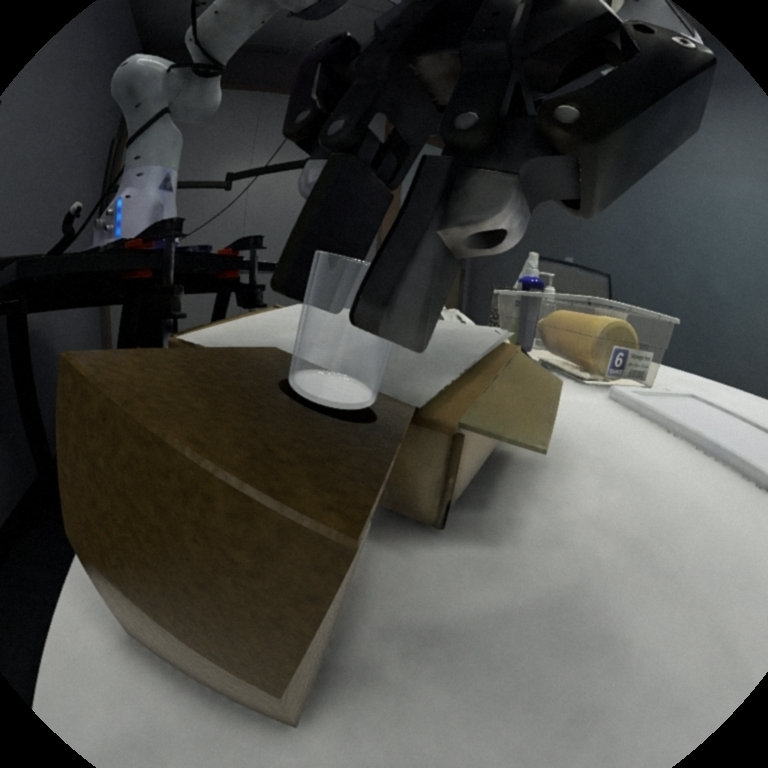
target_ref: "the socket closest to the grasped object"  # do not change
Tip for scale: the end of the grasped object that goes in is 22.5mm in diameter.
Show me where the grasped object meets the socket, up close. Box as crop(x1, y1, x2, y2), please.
crop(160, 250, 450, 540)
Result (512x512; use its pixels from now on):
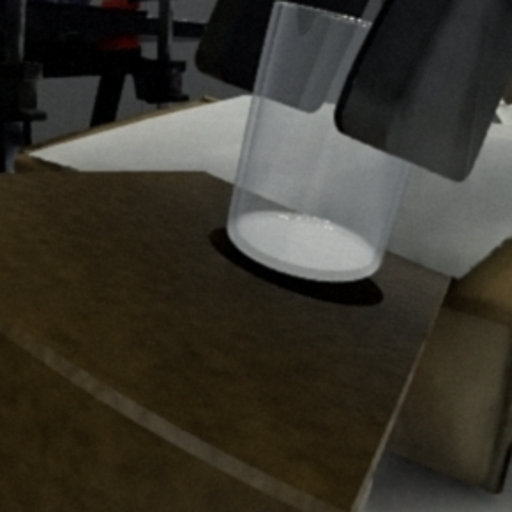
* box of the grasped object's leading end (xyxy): [225, 215, 380, 284]
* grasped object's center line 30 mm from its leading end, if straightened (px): (383, 41)
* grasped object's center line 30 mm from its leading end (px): (361, 31)
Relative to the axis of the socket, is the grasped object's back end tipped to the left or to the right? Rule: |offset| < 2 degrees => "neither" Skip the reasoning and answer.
left
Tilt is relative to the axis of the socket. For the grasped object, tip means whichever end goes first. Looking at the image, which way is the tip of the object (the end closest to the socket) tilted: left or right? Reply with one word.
right
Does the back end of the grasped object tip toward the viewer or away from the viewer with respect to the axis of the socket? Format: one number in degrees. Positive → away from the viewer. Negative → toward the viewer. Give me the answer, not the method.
-8
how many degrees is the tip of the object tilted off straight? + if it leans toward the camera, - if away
-8°
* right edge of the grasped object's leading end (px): (380, 267)
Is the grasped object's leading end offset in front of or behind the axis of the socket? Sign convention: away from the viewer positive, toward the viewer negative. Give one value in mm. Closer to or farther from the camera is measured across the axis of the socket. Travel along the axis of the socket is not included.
0
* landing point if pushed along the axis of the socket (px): (297, 263)
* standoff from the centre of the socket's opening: 2 mm
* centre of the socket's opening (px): (297, 263)
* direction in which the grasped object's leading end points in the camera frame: [-0.28, 0.91, 0.31]
